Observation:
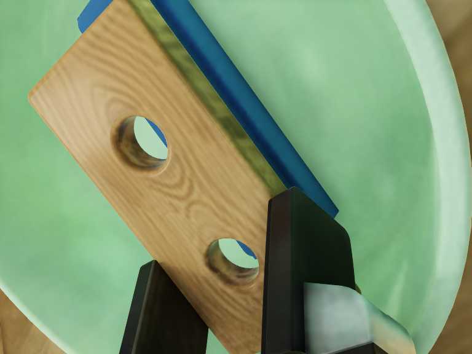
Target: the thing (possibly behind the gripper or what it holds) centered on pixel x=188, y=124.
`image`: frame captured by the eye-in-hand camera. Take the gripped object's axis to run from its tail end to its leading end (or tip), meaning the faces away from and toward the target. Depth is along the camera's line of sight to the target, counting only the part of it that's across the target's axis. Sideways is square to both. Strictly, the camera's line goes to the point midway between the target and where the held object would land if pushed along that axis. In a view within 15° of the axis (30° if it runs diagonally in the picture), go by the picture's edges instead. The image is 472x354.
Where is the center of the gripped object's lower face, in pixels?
(201, 187)
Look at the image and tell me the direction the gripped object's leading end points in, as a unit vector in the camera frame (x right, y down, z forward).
[0.35, -0.40, 0.84]
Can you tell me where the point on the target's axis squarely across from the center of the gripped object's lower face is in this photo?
(148, 148)
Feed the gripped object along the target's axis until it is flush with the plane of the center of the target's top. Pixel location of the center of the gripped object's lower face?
(236, 157)
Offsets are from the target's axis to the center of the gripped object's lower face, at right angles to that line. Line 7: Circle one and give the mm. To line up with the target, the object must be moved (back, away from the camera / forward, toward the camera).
Back, away from the camera, 7.3 mm
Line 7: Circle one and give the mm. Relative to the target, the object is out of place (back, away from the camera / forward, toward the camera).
Forward, toward the camera, 7.3 mm
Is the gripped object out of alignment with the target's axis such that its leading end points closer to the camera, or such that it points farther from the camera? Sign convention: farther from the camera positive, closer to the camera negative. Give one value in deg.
8.1
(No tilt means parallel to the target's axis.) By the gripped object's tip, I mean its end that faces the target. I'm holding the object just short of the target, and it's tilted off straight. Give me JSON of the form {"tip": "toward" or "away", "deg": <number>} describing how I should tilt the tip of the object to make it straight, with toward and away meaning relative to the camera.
{"tip": "toward", "deg": 8.1}
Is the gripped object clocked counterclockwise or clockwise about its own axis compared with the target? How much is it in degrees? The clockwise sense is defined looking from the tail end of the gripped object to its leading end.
Clockwise, 1.6°
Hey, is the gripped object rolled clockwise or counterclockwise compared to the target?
Clockwise
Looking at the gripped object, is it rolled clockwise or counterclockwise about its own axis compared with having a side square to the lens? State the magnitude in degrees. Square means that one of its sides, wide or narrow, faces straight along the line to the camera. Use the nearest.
Clockwise, 10.7°
